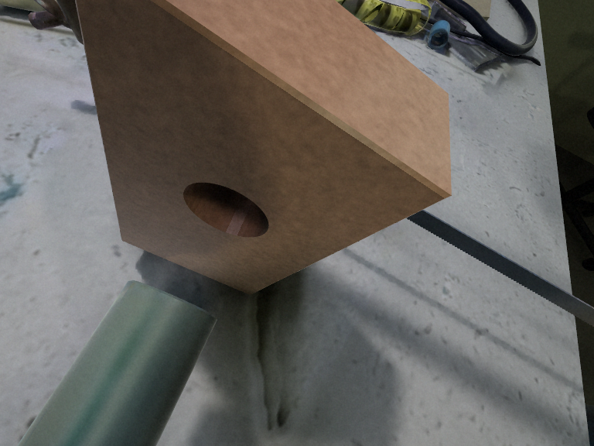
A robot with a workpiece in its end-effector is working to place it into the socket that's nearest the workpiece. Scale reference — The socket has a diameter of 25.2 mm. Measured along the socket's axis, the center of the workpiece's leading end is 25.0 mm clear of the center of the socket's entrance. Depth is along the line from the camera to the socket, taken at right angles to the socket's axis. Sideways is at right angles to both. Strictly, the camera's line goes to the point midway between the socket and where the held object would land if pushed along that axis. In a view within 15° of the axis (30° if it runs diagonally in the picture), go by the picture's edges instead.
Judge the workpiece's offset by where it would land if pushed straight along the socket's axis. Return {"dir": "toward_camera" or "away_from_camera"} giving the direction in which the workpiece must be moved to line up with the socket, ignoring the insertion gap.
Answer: {"dir": "toward_camera"}

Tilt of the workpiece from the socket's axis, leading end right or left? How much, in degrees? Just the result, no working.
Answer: Right, 3 degrees

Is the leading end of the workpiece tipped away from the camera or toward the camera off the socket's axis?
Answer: Toward

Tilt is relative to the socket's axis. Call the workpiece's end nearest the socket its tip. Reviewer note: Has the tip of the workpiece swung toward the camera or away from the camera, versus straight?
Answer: The tip has swung 5° toward the camera.
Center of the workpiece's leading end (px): [175, 299]
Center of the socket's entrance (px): [226, 213]
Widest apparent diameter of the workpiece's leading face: 97 px
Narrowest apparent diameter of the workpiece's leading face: 6 px
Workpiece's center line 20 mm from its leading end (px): [127, 383]
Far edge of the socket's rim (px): [217, 229]
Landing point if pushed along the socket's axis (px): [215, 222]
